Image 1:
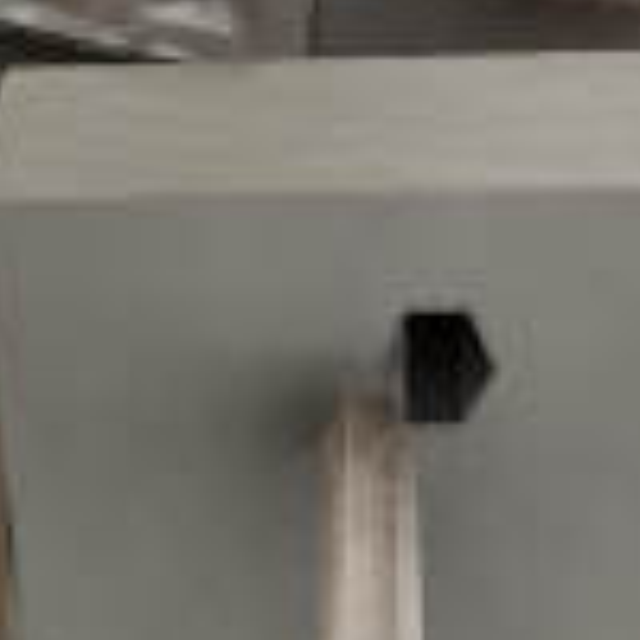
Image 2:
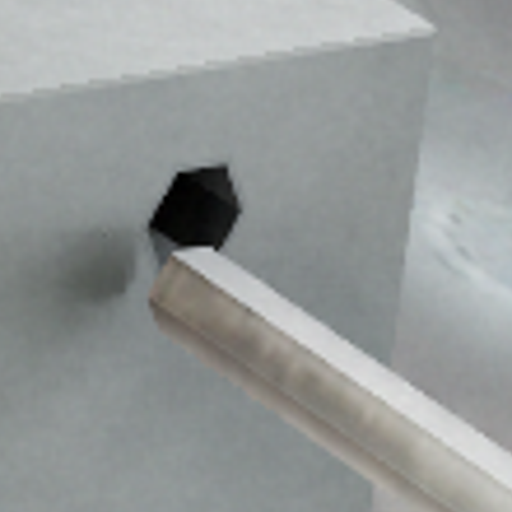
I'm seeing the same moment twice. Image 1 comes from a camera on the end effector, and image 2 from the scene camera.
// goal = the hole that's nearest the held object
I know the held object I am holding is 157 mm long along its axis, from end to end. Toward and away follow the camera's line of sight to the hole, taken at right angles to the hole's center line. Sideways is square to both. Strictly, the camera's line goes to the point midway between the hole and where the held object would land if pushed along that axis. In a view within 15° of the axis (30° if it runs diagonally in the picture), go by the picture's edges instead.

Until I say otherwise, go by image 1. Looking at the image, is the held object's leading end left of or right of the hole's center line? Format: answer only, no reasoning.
left

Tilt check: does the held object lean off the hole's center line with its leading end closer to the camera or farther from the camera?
closer

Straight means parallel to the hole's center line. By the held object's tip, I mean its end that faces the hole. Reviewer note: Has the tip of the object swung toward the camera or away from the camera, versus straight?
The tip has swung 2° toward the camera.

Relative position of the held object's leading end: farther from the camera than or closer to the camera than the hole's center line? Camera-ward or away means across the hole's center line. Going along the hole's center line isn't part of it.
farther
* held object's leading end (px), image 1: (368, 436)
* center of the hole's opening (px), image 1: (435, 369)
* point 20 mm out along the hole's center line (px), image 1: (437, 524)
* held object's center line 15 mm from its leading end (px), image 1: (369, 563)
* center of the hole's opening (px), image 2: (194, 219)
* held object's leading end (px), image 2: (182, 288)
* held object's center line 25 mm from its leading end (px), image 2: (434, 463)
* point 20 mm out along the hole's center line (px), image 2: (389, 348)
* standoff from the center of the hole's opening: 4.9 mm
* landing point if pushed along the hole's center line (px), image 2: (136, 256)
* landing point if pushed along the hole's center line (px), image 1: (370, 400)

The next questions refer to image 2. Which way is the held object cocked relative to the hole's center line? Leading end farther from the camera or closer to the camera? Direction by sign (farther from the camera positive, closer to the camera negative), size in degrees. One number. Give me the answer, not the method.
-2

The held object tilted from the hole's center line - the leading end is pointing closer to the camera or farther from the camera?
closer

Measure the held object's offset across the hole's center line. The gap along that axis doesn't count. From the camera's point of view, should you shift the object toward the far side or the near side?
The far side
